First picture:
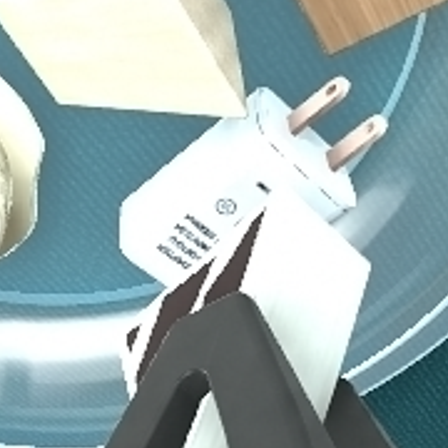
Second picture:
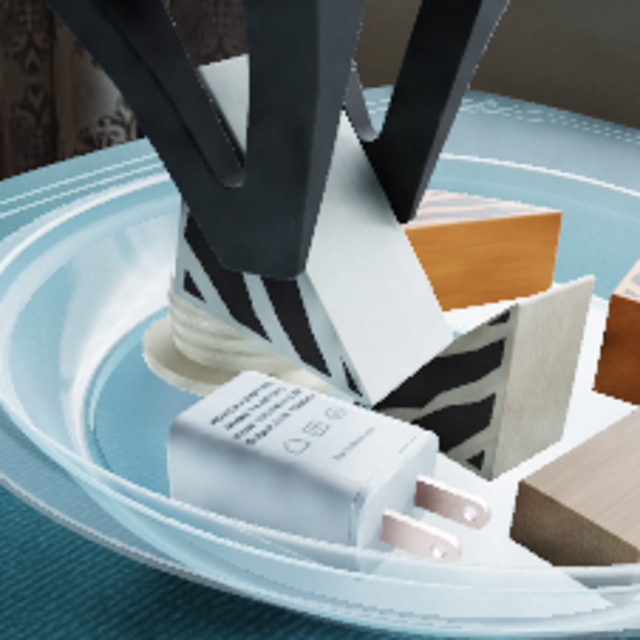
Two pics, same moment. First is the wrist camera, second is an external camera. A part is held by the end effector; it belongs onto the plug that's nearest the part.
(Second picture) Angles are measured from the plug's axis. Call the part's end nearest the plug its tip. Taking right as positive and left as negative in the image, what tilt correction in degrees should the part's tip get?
9°

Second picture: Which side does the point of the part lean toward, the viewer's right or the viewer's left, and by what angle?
The viewer's left, 9°

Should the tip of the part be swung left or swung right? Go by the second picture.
It should be swung right.

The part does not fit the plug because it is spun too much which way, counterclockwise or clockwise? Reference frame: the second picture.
clockwise

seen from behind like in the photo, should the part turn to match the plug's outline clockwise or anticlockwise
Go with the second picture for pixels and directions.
anticlockwise

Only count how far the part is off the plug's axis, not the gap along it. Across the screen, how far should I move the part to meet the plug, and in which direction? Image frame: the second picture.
1.7 mm to the left

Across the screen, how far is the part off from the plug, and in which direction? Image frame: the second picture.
1.7 mm to the right

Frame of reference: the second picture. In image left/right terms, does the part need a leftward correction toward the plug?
Yes

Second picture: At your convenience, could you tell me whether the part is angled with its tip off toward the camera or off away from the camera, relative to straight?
Away

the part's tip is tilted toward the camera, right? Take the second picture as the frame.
no
